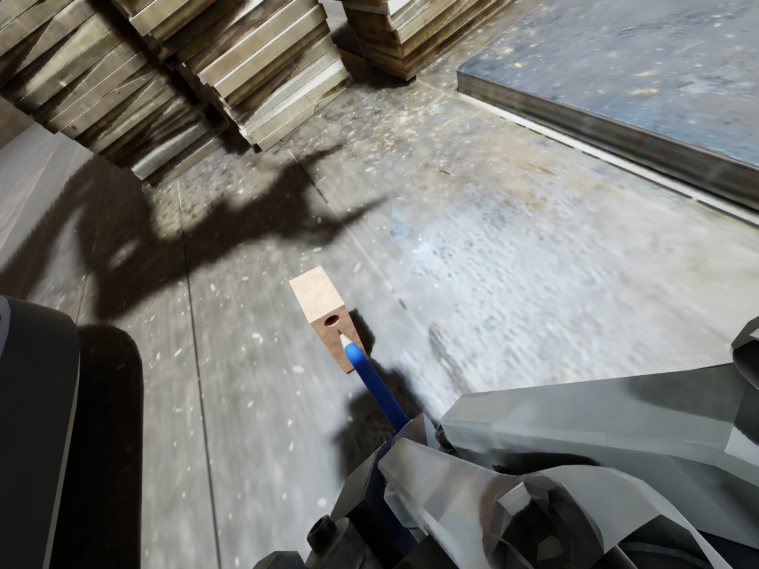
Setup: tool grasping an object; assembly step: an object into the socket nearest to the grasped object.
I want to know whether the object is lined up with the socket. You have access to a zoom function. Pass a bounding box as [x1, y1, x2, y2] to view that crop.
[280, 280, 380, 380]
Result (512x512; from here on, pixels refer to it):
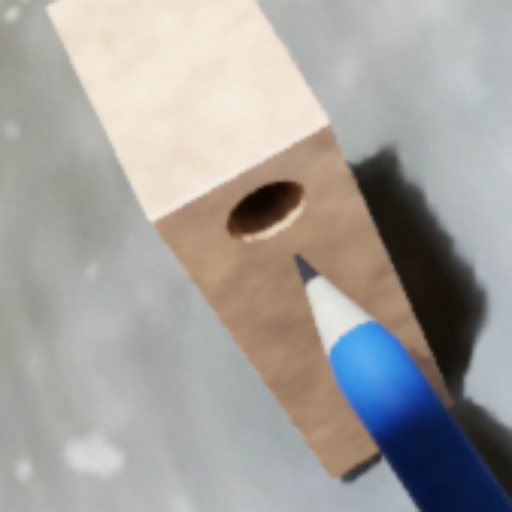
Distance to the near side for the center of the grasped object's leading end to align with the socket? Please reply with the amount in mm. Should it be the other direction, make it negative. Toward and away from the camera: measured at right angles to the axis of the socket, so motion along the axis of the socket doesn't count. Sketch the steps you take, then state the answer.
Leading end at (296, 256), socket at (267, 211)
Gap along the axis ≈ 0.1 mm
Pushed straight in, it lands at (295, 255)
Its miss has a component of 52.0 px to the far side
Scale that way ≈ 5.35 px/mm
Offset = 52.0 / 5.35 = 9.7 mm
=> 9.7
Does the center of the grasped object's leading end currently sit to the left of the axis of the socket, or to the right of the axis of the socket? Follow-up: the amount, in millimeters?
Right, 0.4 mm
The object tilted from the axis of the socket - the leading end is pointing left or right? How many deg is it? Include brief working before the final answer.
Leading end at (296, 256)
20 mm back along its center line: (396, 404)
If it were straight, that would be at (382, 410)
The difference has a component of 15.4 px right
At about 10.6 px/mm, that's 15.4 / 10.6 = 1.5 mm
Its tail end leans asin(1.5 / 20) = 4° that way, so its leading end points left
=> Left, 4 degrees
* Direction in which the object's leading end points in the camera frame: [-0.57, -0.63, 0.53]
